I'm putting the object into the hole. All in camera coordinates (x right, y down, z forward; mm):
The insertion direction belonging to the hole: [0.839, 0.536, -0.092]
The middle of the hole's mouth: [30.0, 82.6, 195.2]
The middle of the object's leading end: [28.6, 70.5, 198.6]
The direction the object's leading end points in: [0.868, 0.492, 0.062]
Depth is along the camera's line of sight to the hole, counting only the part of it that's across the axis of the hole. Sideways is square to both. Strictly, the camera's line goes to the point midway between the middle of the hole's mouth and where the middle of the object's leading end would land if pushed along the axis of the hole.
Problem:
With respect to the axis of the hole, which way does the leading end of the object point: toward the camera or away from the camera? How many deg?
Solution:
8° away
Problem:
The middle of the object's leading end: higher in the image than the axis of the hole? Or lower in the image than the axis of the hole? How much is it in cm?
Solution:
1.0 cm higher
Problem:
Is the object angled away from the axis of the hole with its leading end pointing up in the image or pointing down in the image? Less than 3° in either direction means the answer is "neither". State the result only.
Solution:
up
